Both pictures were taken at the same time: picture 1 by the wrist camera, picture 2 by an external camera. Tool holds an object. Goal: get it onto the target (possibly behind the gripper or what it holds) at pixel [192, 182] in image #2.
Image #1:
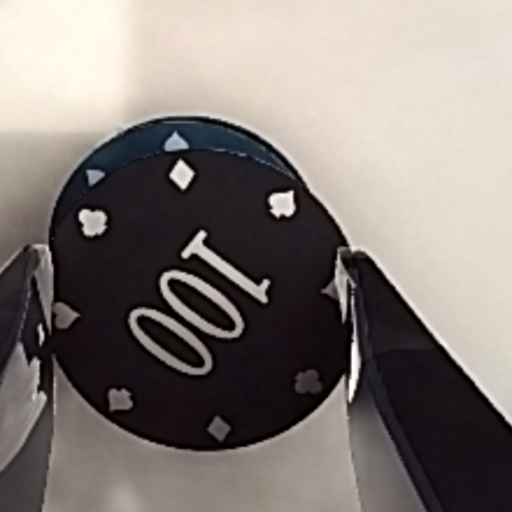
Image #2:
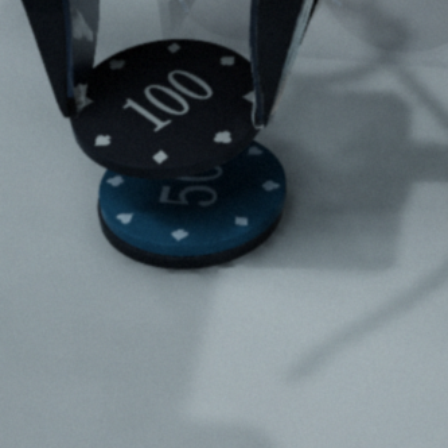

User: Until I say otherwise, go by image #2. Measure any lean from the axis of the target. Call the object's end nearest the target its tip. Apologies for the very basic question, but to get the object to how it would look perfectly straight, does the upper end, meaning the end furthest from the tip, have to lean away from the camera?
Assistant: Yes

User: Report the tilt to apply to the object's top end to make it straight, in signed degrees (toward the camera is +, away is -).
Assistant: -7°

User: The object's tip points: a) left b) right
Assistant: b

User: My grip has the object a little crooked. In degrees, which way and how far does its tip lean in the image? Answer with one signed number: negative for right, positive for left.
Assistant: -2°

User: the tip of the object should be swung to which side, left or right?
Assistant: left

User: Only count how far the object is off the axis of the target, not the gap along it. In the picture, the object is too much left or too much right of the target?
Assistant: Too much left

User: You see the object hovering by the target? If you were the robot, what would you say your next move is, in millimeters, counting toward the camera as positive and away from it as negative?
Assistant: +2 mm
